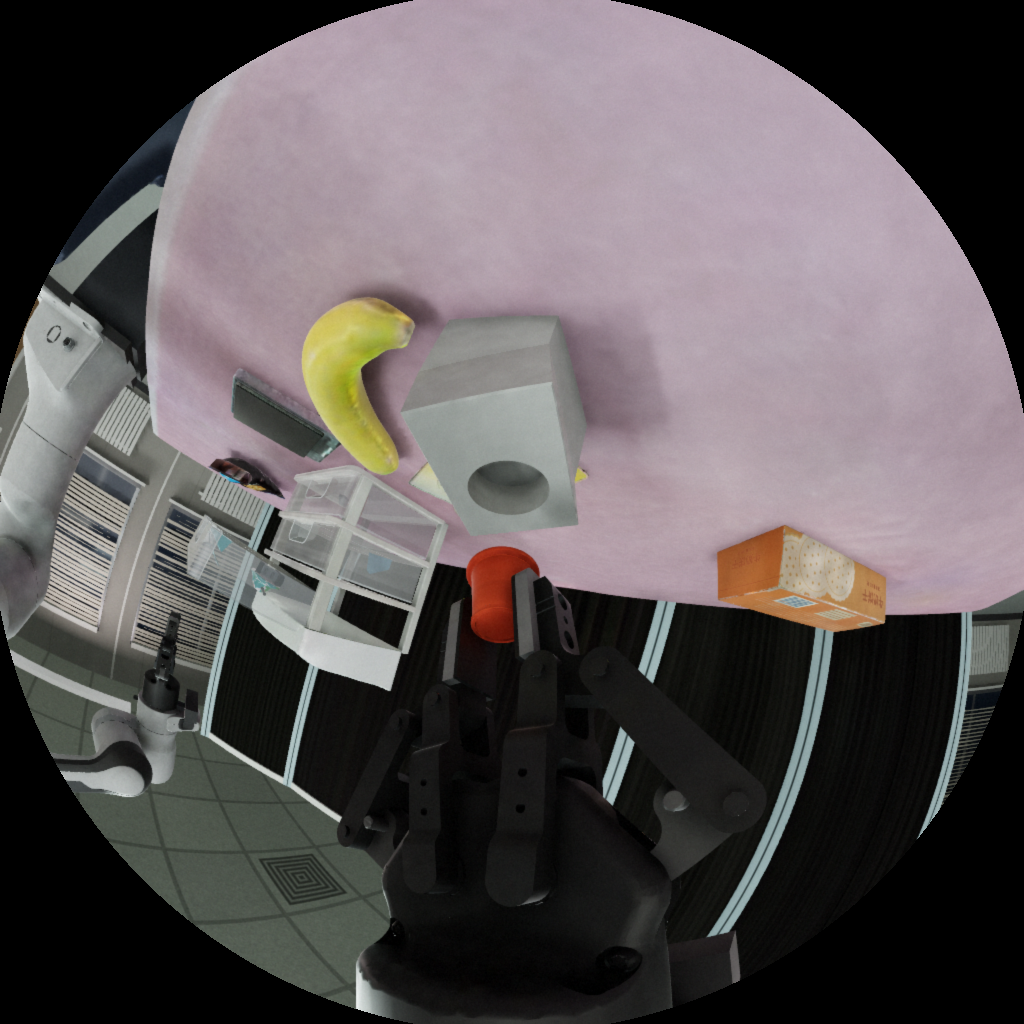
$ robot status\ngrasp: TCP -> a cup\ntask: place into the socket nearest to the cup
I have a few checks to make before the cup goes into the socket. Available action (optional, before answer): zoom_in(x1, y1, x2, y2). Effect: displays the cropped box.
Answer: zoom_in(390, 390, 650, 650)
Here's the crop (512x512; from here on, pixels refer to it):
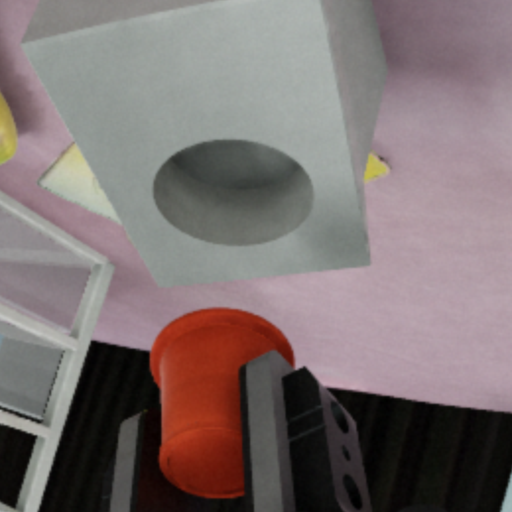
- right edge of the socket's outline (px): (313, 202)
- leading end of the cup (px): (222, 361)
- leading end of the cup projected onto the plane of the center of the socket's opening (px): (229, 257)
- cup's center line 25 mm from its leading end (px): (217, 451)
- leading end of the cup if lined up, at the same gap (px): (226, 308)
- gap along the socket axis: 28 mm
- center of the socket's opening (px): (233, 197)
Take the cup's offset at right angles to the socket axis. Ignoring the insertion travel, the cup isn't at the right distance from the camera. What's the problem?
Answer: It's too far from the camera.
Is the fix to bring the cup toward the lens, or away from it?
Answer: Toward the lens, 22 mm.
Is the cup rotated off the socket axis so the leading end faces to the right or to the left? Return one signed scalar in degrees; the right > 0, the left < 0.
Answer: 0
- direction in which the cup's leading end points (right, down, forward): [0.02, -0.56, 0.83]
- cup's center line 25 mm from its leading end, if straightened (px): (215, 471)
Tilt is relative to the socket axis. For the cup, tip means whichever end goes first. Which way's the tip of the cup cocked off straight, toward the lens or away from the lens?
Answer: Away
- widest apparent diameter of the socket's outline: 162 px
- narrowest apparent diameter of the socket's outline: 106 px
